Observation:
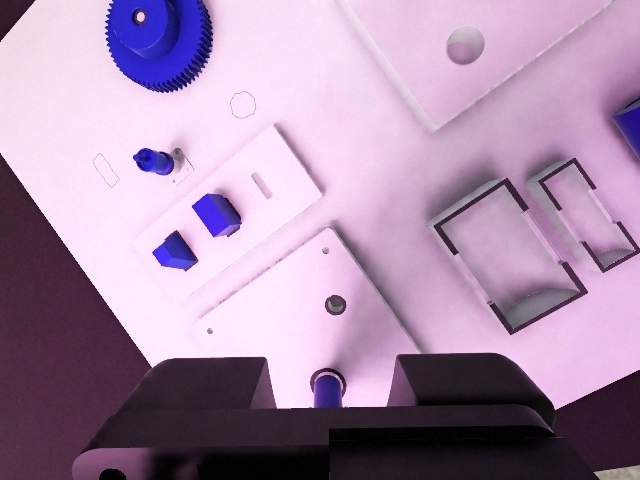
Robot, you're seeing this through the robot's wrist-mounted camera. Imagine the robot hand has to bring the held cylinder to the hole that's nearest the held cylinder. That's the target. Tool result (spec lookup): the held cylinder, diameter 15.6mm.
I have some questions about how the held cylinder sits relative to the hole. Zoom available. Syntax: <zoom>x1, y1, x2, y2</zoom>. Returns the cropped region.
<zoom>290, 340, 390, 440</zoom>
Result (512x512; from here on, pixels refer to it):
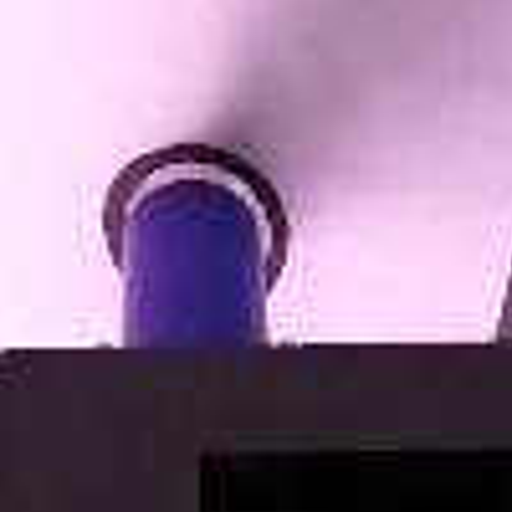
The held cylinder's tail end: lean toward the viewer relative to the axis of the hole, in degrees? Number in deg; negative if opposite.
-1
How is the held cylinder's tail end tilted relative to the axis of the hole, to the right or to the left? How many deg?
Right, 9°
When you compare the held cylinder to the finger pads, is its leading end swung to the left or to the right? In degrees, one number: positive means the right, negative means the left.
0
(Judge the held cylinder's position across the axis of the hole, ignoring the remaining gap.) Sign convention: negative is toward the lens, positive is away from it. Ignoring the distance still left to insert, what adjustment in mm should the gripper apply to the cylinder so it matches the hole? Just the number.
1.9
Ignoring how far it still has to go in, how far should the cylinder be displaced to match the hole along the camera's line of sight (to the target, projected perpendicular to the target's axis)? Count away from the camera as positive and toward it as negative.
+1.9 mm
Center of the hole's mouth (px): [196, 232]
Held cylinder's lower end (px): [191, 238]
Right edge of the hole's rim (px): [269, 252]
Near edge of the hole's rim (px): [210, 165]
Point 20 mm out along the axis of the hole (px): [172, 350]
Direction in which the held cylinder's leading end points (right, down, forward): [0.00, -0.16, 0.99]
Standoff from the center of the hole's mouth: 4.1 mm
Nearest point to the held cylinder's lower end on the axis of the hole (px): [192, 254]
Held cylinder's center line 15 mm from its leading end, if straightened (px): [173, 326]
